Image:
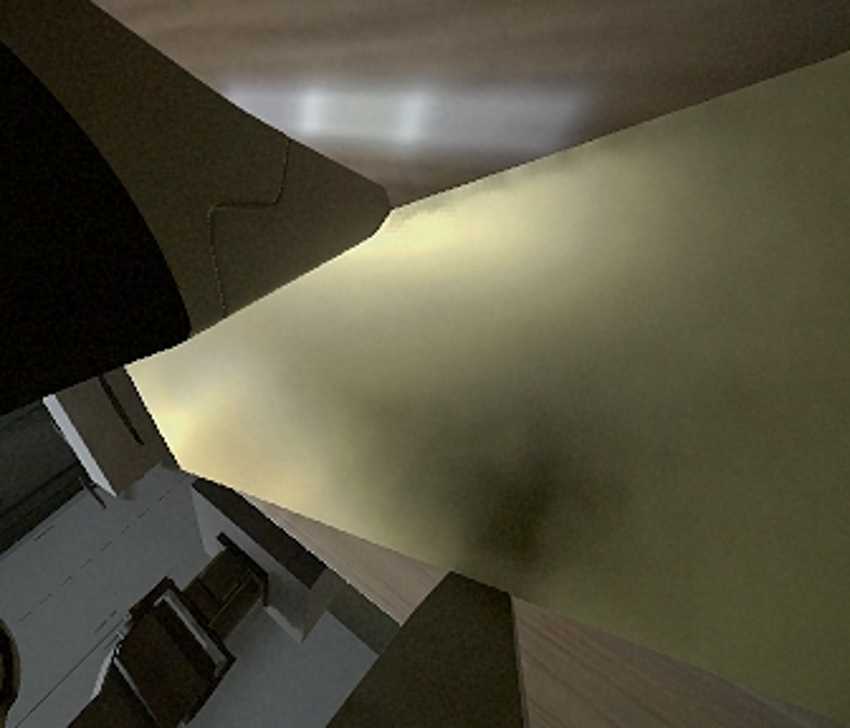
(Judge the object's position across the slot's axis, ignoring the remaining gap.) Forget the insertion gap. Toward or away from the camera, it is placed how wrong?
Too much toward the camera
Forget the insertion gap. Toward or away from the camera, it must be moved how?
Away from the camera
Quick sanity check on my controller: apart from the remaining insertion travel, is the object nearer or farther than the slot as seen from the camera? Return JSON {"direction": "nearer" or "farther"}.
{"direction": "nearer"}
